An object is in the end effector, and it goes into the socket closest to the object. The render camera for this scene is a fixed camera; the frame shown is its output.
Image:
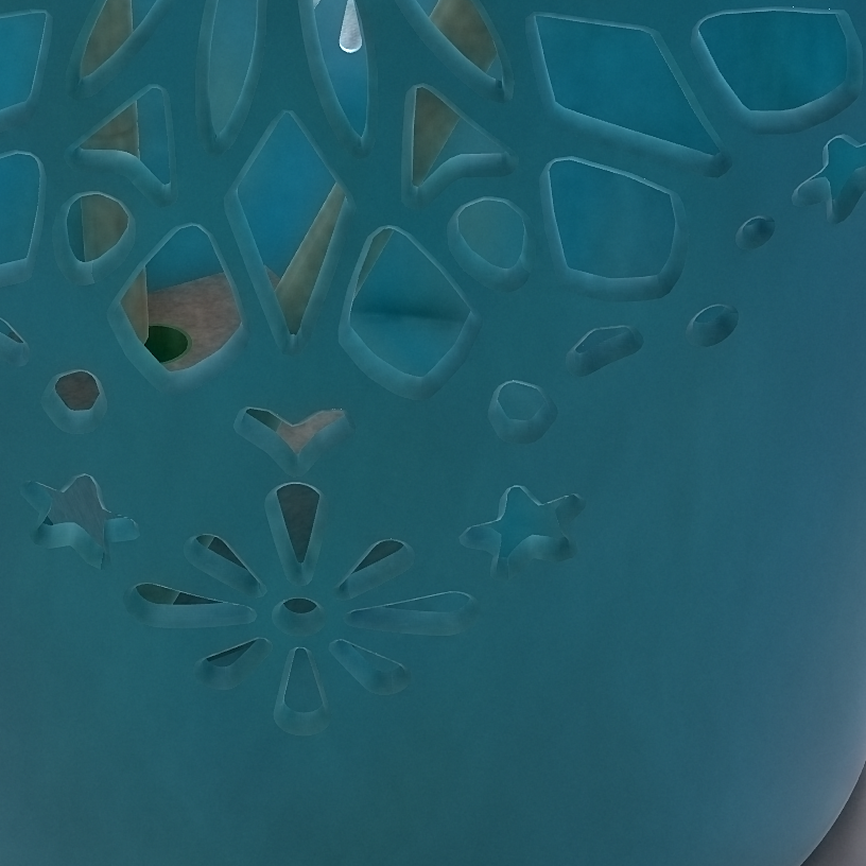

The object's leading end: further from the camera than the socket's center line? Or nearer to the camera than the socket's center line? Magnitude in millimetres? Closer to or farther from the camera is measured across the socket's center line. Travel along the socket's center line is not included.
1.6 mm nearer

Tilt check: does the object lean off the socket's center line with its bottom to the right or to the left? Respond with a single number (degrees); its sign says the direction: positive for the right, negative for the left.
0

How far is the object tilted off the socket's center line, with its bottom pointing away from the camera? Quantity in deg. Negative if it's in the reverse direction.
1

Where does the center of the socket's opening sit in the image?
[152, 344]

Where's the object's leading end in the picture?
[120, 343]

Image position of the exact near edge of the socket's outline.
[153, 363]

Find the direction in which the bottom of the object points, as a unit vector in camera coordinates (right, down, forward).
[0.02, 0.87, 0.48]

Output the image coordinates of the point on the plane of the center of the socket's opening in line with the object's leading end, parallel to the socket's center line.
[121, 355]
